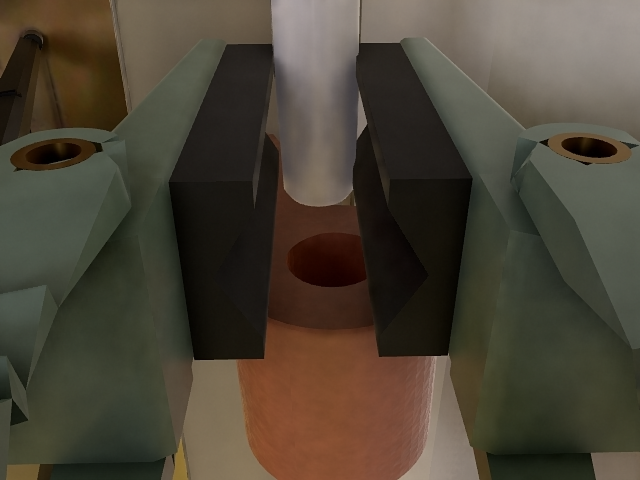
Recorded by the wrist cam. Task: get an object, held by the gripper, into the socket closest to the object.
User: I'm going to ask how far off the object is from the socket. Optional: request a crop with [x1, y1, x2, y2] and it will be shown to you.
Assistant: [160, 0, 530, 370]
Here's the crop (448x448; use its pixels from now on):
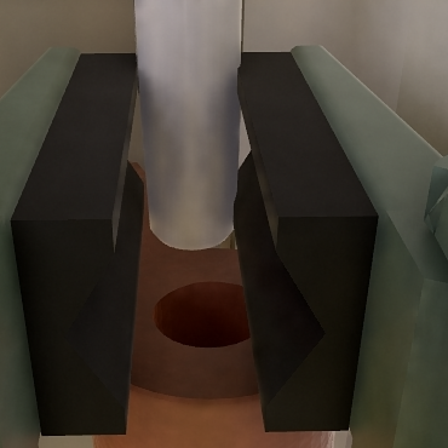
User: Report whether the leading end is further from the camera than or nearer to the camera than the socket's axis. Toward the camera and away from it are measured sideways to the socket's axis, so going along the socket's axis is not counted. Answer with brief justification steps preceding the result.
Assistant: Leading end at [193, 233], socket at [211, 312]
Gap along the axis ≈ 12.0 mm
Pushed straight in, it lands at [195, 302]
Its miss has a component of 10.0 px further from the camera
Scale that way ≈ 3.75 px/mm
Offset = 10.0 / 3.75 = 2.7 mm
Answer: Further
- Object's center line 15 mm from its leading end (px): [190, 132]
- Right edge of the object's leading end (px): [235, 232]
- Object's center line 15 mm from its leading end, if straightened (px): [189, 132]
